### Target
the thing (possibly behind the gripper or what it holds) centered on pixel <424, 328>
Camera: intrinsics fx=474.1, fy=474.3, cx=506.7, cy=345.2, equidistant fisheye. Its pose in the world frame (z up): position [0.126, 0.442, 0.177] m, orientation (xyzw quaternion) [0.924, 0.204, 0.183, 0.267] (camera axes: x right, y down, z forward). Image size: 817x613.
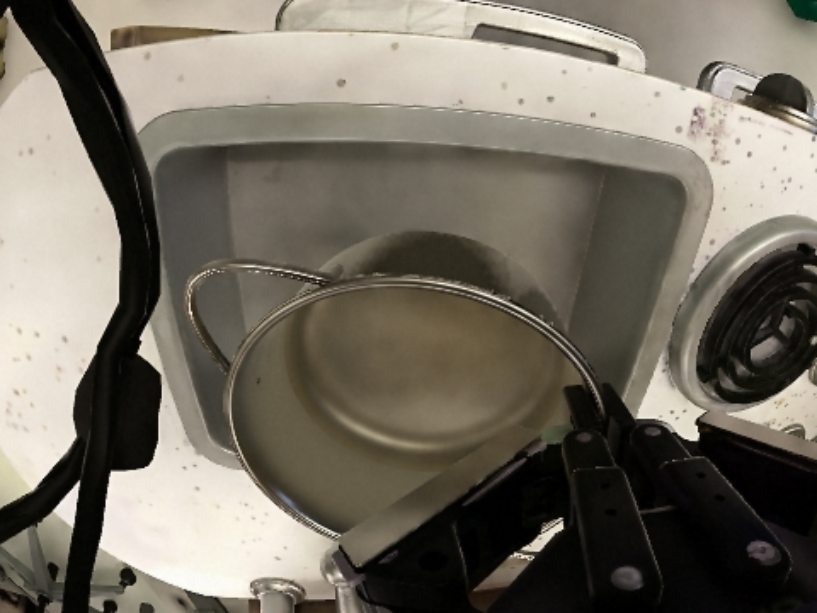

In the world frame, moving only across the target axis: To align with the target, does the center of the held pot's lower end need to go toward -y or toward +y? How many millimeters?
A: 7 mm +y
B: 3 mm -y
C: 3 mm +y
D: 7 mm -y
A
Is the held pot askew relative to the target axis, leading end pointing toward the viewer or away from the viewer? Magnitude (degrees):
away, 3 deg
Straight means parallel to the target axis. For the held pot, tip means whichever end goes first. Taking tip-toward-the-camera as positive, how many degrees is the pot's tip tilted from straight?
-3 degrees
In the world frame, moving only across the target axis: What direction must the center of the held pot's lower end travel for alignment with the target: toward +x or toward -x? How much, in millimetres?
-x, 3 mm
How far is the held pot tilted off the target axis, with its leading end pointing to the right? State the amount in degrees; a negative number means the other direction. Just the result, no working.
10
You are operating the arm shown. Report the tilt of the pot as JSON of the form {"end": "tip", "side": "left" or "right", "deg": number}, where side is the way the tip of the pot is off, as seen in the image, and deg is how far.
{"end": "tip", "side": "right", "deg": 10}
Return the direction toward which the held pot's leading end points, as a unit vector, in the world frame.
[0.18, 0.05, -0.98]
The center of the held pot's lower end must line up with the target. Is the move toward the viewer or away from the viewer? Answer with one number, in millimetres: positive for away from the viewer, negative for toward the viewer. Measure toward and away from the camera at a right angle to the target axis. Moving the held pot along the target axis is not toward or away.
-7
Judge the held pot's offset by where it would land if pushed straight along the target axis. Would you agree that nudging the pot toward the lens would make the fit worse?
No
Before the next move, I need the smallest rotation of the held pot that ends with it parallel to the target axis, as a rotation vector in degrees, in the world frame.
[-3, 10, 0]
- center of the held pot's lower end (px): [426, 353]
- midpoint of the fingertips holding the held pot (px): [586, 406]
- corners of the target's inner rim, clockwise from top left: [148, 150], [696, 180], [607, 440], [215, 454]
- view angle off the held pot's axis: 35 deg
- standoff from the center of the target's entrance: 9 mm
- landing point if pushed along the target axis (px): [424, 341]
